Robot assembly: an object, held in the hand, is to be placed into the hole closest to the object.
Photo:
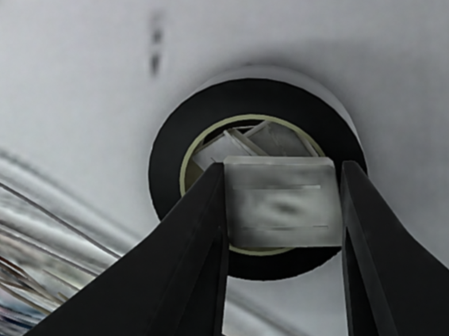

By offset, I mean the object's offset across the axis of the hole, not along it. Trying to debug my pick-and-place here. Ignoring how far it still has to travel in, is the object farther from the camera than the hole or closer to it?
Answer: Closer
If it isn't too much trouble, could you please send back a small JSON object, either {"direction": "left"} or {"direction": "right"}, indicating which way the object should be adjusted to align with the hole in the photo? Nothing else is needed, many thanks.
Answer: {"direction": "left"}
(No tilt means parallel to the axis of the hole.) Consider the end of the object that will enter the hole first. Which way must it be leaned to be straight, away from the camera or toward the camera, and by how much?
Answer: Toward the camera, 8°
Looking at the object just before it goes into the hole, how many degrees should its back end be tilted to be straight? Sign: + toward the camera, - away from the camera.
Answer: -8°
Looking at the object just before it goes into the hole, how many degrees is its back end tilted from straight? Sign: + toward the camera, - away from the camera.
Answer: +8°
